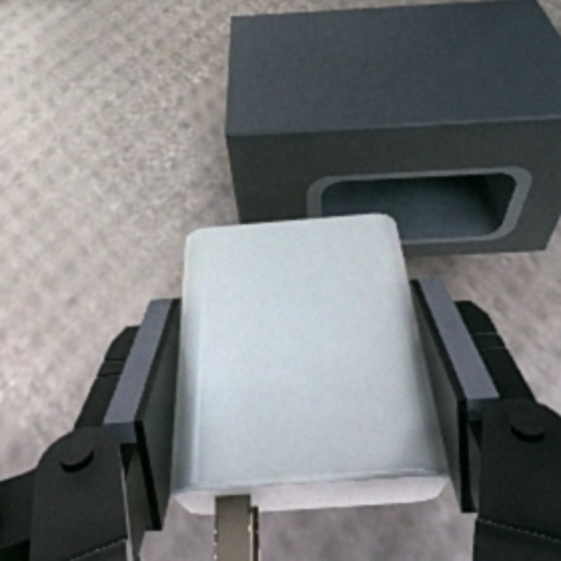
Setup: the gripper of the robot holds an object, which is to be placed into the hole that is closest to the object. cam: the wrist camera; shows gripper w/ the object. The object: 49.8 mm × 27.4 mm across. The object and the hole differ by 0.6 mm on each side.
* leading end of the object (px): (292, 248)
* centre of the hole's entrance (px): (414, 210)
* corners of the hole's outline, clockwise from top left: (321, 182), (520, 171), (498, 235), (321, 244)
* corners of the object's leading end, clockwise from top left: (181, 228), (397, 210), (390, 265), (202, 280)
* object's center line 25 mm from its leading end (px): (300, 353)
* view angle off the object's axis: 62°
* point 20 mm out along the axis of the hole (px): (431, 277)

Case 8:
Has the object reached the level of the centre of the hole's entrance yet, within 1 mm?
no
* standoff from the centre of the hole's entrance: 15 mm
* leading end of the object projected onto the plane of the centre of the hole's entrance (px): (289, 198)
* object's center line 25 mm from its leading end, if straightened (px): (297, 350)

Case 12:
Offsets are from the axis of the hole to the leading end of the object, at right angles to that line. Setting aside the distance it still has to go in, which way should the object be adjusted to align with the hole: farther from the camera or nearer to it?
Farther

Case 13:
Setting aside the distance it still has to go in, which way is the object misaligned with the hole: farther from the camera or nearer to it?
Nearer

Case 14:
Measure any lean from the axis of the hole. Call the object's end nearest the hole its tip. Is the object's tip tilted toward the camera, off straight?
Yes.

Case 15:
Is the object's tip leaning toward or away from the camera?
It's leaning toward the camera.

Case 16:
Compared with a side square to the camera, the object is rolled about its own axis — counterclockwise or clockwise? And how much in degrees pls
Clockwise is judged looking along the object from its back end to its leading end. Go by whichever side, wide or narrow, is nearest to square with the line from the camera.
counterclockwise, 2°

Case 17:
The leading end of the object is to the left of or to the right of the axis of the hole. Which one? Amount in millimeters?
left, 33 mm

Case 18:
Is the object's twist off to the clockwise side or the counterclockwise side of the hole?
counterclockwise

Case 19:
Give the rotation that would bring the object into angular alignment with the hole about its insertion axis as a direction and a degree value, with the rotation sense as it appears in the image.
clockwise 2 deg

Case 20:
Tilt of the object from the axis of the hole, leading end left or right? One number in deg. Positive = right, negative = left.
-1

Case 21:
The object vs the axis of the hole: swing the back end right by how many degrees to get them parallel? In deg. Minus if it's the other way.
-1
